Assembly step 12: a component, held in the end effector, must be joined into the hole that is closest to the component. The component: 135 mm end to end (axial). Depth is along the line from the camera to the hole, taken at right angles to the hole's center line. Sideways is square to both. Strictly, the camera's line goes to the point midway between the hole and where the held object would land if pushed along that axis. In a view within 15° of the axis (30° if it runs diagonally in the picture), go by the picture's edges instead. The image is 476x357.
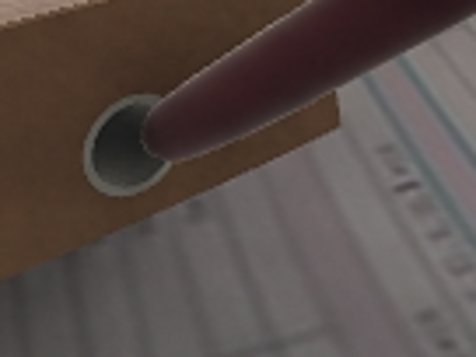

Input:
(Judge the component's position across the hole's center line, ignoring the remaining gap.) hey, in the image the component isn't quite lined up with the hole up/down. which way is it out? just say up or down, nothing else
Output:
up

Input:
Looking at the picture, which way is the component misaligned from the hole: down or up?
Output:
Up

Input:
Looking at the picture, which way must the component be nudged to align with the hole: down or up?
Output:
Down

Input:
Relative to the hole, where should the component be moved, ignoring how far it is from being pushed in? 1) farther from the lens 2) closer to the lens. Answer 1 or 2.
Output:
2

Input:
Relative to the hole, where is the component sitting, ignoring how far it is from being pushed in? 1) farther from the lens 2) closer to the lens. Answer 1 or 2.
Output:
1

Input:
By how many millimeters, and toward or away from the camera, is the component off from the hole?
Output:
1.8 mm away from the camera.

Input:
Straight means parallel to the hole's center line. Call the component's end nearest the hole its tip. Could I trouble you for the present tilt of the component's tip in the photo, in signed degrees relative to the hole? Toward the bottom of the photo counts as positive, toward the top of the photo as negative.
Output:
+19°

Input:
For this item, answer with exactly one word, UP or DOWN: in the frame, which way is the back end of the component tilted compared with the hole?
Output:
UP

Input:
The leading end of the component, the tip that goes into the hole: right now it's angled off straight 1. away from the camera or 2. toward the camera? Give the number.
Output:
1

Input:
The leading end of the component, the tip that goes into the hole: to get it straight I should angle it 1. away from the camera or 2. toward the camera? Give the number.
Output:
2
